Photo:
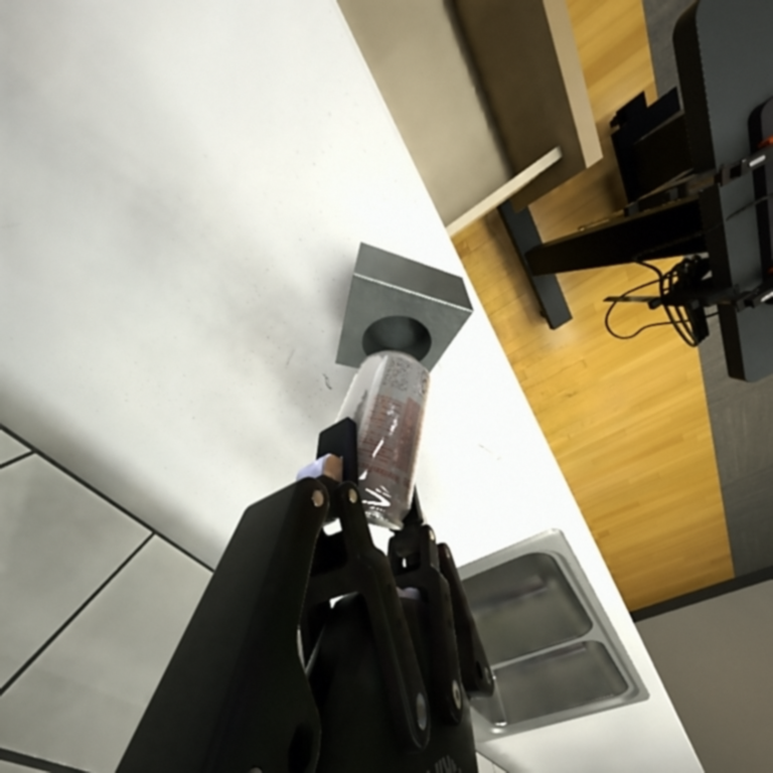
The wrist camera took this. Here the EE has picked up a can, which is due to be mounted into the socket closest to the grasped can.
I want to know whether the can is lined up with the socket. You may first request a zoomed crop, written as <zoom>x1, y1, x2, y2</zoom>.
<zoom>260, 260, 520, 520</zoom>
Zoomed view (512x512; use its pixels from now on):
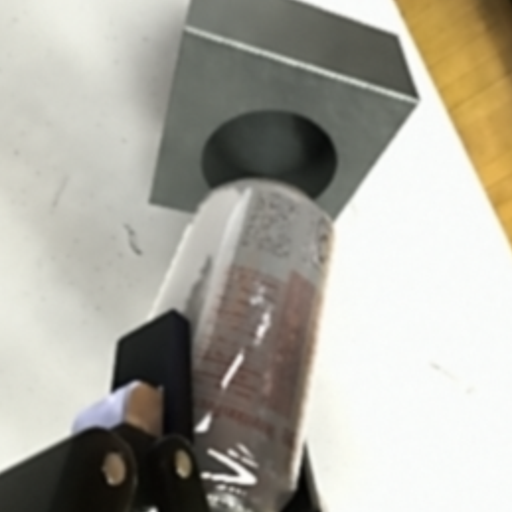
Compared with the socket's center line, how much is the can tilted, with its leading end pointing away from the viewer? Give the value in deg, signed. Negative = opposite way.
-1.4
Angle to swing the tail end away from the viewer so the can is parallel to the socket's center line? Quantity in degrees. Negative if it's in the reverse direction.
-1.4
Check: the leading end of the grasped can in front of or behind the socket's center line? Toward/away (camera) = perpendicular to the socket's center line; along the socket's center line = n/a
Behind
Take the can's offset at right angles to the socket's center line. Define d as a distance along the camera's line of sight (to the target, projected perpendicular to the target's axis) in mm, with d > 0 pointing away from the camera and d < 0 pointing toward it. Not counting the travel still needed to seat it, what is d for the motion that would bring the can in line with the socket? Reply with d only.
-4.7
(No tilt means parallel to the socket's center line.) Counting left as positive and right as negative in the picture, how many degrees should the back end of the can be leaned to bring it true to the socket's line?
-12.8°
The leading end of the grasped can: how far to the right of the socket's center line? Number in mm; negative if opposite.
+0.2
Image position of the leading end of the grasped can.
[269, 218]
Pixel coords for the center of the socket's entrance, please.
[268, 167]
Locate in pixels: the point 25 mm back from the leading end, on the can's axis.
[254, 268]
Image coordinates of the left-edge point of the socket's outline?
[201, 168]
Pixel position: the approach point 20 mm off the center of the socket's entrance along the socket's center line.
[268, 201]
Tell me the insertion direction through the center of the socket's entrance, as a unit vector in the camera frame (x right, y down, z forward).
[0.03, -0.79, 0.61]
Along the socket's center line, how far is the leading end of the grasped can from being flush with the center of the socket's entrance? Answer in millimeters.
25.4 mm
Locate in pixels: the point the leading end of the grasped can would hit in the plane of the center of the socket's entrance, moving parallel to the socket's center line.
[269, 175]
